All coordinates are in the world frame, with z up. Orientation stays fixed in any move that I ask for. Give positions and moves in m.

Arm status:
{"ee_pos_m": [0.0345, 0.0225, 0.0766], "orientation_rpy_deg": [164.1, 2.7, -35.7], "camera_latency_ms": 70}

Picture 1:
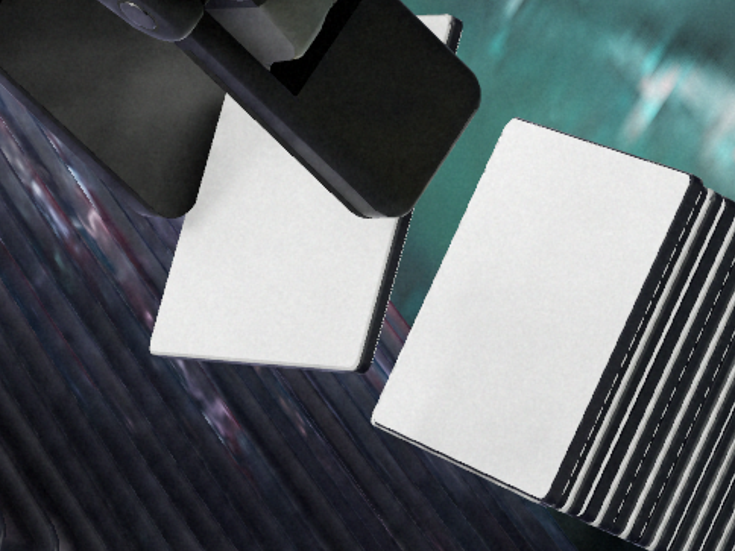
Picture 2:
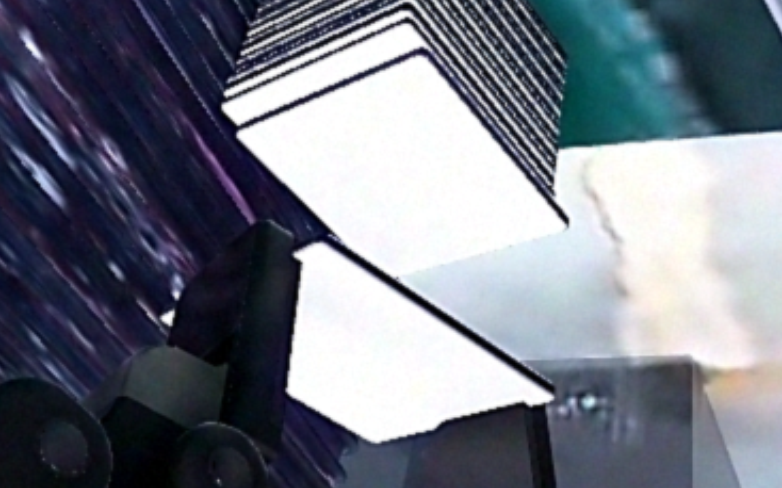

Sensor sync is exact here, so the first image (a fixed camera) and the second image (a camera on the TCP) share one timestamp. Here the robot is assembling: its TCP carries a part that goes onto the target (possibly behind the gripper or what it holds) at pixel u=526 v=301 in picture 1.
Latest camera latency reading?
70 ms
